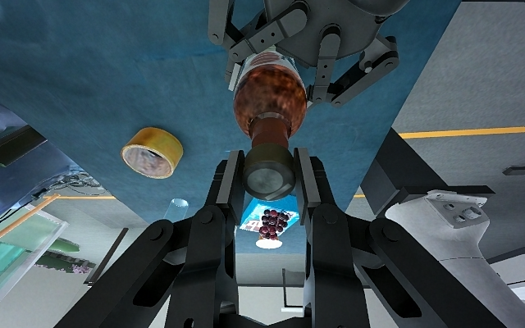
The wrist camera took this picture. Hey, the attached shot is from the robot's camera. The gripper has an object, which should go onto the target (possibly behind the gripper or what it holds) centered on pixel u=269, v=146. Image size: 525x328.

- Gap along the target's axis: 14.7 mm
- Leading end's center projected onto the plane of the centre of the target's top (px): (269, 149)
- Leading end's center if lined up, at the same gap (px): (270, 161)
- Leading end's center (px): (269, 164)
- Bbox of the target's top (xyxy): [251, 130, 288, 159]
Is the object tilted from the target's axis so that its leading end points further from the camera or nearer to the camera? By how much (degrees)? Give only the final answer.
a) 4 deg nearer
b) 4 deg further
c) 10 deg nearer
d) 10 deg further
d
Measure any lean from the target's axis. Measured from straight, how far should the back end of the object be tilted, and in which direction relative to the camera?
10°, away from the camera
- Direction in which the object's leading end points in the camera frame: [0.04, -0.57, 0.82]
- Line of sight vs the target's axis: 39 deg
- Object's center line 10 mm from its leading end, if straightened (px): (269, 176)
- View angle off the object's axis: 35 deg
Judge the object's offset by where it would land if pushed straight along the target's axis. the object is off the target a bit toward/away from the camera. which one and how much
away, 2.5 mm
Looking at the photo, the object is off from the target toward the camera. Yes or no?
No
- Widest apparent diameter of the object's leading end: 49 px
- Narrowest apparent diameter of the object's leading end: 40 px
